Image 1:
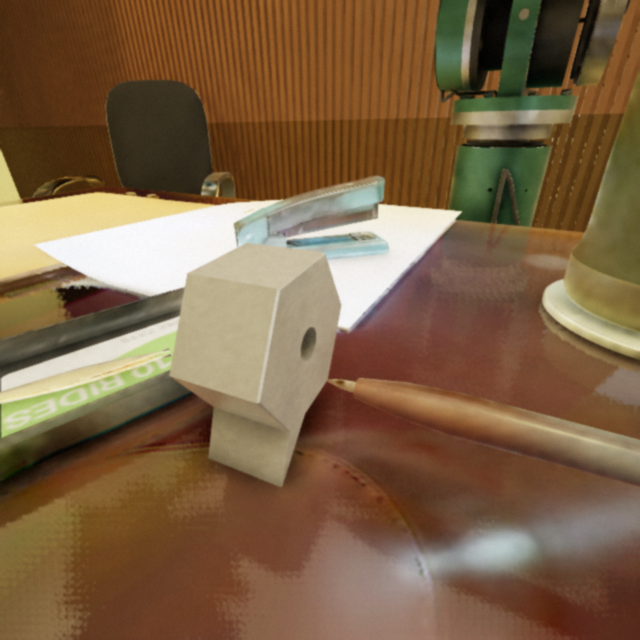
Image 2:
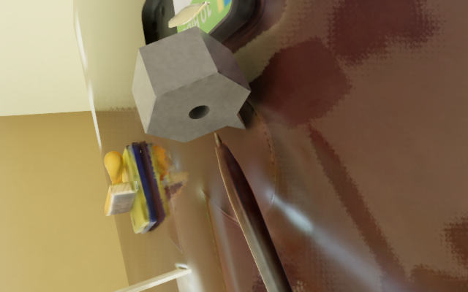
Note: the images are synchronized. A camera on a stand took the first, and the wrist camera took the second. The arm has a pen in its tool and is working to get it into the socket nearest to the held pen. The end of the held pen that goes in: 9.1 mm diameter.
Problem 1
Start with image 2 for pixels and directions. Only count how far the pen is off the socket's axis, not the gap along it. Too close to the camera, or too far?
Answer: Too far.
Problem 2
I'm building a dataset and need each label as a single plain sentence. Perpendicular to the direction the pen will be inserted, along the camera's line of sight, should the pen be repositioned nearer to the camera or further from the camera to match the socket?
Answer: It should be repositioned nearer to the camera.
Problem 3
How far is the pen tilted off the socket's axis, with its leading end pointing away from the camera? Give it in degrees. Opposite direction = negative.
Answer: 0
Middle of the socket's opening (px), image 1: (308, 344)
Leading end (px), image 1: (327, 380)
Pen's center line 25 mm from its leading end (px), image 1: (419, 404)
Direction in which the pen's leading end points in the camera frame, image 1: [-0.91, -0.18, 0.38]
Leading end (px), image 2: (214, 131)
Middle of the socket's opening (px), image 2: (199, 112)
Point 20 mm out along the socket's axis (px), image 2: (214, 148)
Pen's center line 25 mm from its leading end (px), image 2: (233, 177)
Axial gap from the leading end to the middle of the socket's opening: 8 mm
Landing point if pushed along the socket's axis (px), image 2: (209, 117)
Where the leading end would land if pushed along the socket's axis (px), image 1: (302, 373)
